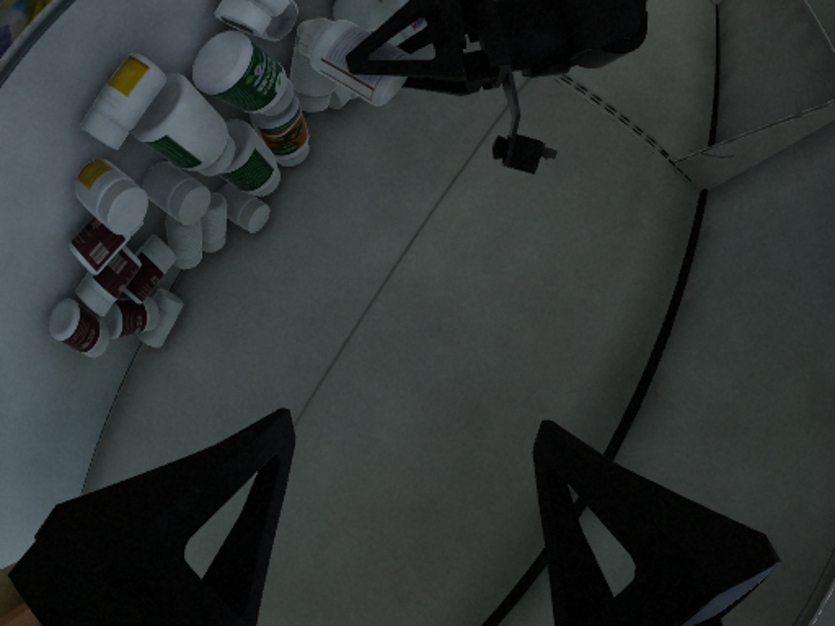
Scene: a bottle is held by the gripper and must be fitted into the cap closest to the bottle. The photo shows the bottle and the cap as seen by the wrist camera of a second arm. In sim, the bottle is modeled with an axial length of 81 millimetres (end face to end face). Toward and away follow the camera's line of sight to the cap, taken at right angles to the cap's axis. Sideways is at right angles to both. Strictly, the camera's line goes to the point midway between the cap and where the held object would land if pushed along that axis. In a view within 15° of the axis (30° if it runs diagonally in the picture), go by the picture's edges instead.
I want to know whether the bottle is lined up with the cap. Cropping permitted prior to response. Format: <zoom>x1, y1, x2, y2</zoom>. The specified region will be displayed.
<zoom>200, 0, 430, 230</zoom>
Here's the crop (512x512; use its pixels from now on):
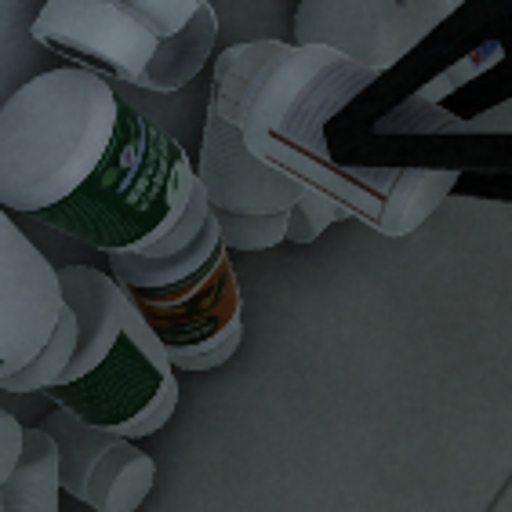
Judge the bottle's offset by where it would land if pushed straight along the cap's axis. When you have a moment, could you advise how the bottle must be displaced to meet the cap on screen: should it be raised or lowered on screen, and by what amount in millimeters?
Raised, 4.3 mm
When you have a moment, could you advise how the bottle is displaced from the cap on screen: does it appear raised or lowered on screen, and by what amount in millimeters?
Lowered, 4.3 mm
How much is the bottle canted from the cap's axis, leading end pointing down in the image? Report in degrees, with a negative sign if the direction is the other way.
-7
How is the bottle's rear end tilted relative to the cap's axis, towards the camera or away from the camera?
away
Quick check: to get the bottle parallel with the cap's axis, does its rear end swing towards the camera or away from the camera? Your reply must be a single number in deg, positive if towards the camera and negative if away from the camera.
6
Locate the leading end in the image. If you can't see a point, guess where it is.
x=250, y=79
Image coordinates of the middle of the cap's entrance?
x=180, y=44
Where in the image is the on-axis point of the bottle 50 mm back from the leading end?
x=362, y=140
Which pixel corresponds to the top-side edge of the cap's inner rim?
x=200, y=2
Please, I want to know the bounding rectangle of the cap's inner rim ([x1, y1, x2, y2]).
[144, 1, 214, 87]
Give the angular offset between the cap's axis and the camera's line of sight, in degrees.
50°
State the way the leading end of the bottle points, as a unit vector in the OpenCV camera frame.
[-0.81, -0.57, -0.16]
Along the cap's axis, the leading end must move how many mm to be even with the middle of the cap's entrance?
34.9 mm
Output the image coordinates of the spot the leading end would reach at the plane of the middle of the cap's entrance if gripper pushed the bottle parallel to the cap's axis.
x=179, y=56
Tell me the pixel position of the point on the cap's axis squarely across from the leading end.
x=251, y=67
